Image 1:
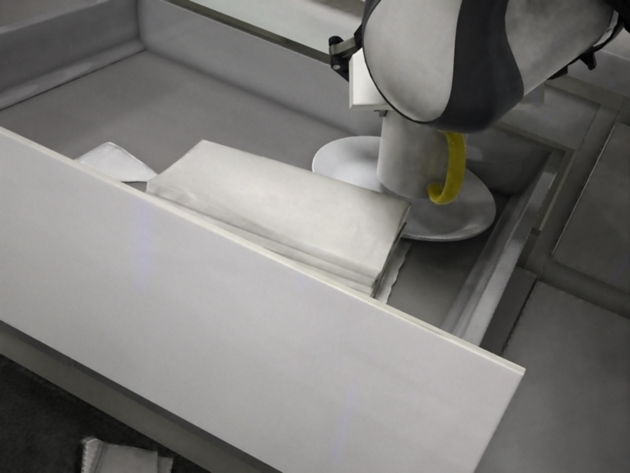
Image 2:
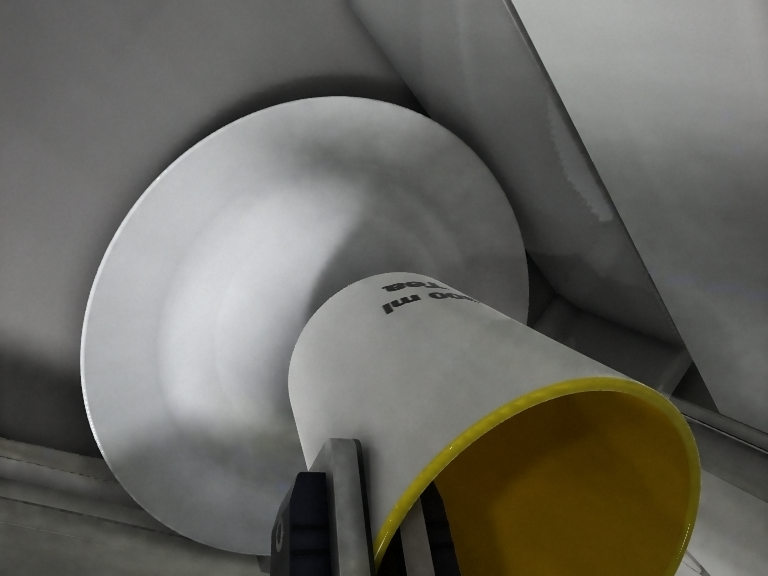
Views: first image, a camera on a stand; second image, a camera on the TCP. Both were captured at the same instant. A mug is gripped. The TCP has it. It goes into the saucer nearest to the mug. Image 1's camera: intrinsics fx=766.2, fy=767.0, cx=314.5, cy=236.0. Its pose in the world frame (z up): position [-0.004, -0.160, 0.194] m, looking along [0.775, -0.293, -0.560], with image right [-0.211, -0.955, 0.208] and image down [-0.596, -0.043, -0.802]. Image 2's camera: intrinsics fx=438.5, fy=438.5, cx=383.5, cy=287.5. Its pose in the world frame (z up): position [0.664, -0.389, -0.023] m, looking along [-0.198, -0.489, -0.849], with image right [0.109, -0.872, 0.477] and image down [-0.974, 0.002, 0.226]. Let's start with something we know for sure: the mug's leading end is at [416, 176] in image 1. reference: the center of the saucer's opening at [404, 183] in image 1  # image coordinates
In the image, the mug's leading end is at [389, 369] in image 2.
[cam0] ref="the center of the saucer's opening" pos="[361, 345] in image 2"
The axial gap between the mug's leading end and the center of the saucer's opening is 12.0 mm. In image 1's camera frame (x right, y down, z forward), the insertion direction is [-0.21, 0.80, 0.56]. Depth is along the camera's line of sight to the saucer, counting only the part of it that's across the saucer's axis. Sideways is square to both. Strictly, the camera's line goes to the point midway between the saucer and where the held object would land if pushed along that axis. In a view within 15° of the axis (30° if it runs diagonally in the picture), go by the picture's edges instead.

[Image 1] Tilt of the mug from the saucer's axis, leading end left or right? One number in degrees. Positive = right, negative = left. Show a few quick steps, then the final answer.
Leading end at [416, 176]
50 mm back along its center line: [424, 132]
If it were straight, that would be at [431, 132]
The difference has a component of 6.8 px left
At about 1.06 px/mm, that's 6.8 / 1.06 = 6.4 mm
Its back end leans asin(6.4 / 50) = 7° that way, so its leading end points right
=> 7

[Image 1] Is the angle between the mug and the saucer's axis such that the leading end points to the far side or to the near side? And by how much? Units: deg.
6° to the far side

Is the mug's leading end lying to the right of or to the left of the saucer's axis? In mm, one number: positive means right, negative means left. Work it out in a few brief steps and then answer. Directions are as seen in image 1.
Leading end at [416, 176], saucer at [404, 183]
Gap along the axis ≈ 12.0 mm
Pushed straight in, it lands at [413, 186]
Its miss has a component of 9.4 px right
Scale that way ≈ 1.0 px/mm
Offset = 9.4 / 1.0 = 9.4 mm
=> 9.4

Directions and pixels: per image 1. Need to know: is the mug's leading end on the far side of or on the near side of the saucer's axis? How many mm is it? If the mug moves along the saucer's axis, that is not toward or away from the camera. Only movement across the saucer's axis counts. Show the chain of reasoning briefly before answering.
Image 1: leading end at [416, 176], saucer at [404, 183]
Image 2: leading end at [389, 369], saucer at [361, 345]
Let g be the gap along the axis, d the offset away from image 1's camera, and s the offset to the right in image 1
s ≈ 9.3 mm
In image 1 it looks 9.6 mm out along the axis: 0.88 g + 0.48 d = 9.6
In image 2 it looks 0.6 mm across the axis (down is positive): -0.99 d - 0.16 s = 0.6
Solving: g = 12.1 mm, d = -2.1 mm
=> 2.1 mm to the near side
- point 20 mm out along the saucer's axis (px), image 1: [410, 166]
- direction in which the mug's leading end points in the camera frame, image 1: [-0.06, 0.78, 0.62]
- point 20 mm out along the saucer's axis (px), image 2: [384, 363]
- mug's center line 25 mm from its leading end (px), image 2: [414, 399]
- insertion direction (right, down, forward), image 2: [-0.48, -0.23, 0.85]
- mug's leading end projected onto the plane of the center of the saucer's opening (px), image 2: [375, 358]
